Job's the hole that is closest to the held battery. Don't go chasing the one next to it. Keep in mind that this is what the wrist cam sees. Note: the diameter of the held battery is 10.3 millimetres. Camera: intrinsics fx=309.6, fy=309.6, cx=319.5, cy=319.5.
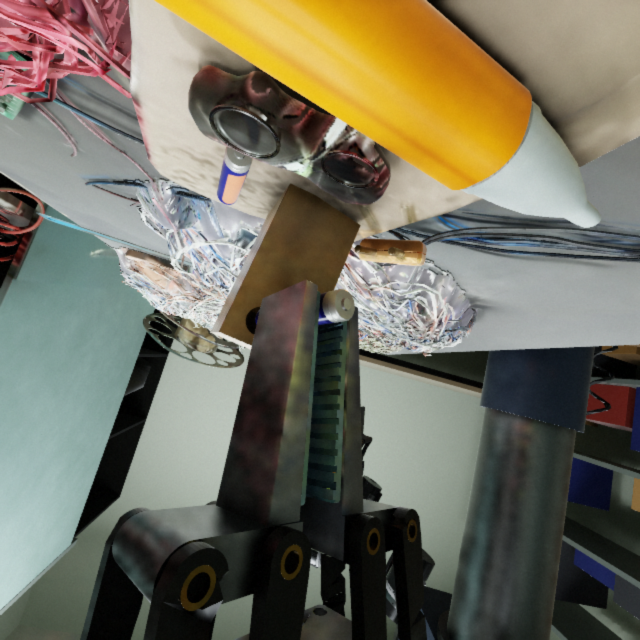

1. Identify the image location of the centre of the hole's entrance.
(260, 321)
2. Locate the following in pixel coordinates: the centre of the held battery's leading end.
(265, 320)
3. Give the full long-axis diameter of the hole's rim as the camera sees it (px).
29 px
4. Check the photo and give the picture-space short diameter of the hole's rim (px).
29 px
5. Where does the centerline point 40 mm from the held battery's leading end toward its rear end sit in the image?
(337, 306)
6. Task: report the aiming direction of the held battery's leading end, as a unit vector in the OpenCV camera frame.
[-0.70, 0.12, 0.71]
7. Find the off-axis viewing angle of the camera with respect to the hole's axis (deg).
13 deg
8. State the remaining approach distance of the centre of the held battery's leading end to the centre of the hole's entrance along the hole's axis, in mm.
Unclear when looking along the axis: probably 0 to 14 mm. A look from the side would help.
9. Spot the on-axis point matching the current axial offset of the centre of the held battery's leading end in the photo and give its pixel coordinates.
(263, 320)
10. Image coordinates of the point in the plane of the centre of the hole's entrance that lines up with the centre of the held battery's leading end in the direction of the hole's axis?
(261, 321)
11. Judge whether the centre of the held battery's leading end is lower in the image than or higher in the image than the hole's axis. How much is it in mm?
0 mm
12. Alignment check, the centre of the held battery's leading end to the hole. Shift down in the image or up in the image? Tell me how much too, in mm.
0 mm
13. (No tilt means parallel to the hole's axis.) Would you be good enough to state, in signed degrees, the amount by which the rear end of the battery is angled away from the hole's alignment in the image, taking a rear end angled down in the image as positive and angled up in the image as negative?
-5°
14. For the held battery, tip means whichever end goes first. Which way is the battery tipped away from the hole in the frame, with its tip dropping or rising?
dropping
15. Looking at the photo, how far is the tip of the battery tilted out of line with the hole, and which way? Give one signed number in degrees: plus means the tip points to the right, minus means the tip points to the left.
-21°
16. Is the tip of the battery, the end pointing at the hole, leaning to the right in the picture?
No
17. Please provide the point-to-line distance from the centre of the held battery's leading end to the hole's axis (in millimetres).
1 mm
